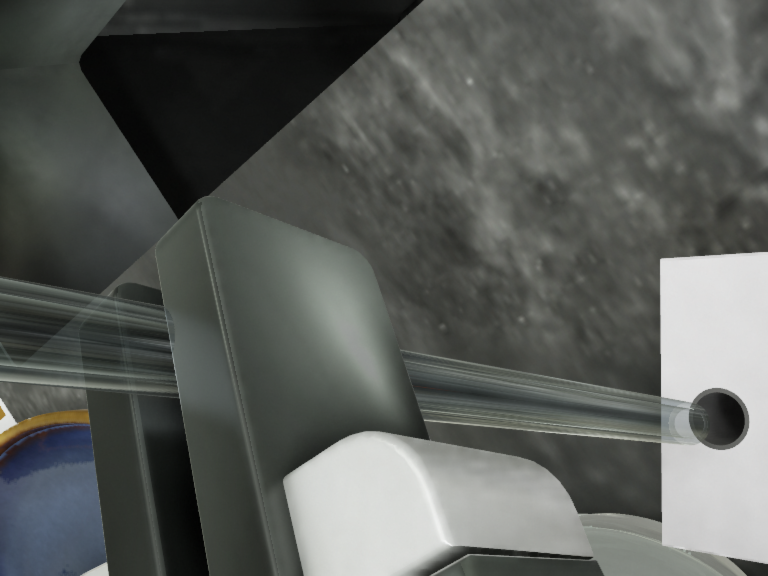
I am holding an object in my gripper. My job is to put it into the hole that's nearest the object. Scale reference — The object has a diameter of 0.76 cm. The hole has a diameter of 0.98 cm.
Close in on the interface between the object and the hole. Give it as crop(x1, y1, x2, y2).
crop(568, 310, 768, 510)
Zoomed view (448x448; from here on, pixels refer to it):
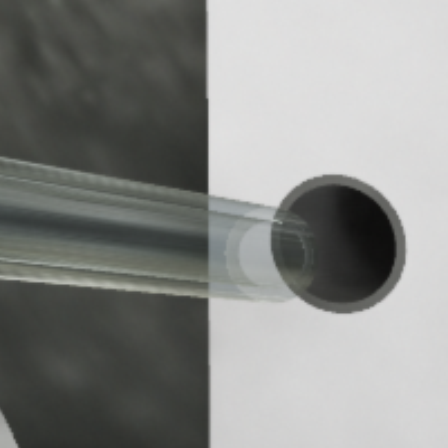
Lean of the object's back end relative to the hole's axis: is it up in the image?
yes
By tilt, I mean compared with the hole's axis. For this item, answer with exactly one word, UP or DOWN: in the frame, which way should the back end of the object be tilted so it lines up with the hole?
DOWN
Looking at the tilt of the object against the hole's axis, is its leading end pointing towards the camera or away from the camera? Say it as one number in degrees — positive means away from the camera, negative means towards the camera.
3
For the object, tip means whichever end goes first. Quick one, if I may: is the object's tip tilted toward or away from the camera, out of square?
Away
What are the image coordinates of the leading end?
(272, 255)
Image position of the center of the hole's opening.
(336, 243)
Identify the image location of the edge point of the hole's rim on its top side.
(326, 184)
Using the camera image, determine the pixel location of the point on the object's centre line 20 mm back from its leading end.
(159, 239)
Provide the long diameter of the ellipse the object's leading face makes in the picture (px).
97
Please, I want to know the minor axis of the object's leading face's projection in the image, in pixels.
93
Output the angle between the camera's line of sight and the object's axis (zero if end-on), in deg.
22
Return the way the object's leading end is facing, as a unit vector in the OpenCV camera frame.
[0.66, 0.17, 0.73]
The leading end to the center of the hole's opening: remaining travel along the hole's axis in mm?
12.3 mm
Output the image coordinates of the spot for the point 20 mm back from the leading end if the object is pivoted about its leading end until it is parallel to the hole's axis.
(149, 268)
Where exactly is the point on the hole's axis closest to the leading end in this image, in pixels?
(272, 250)
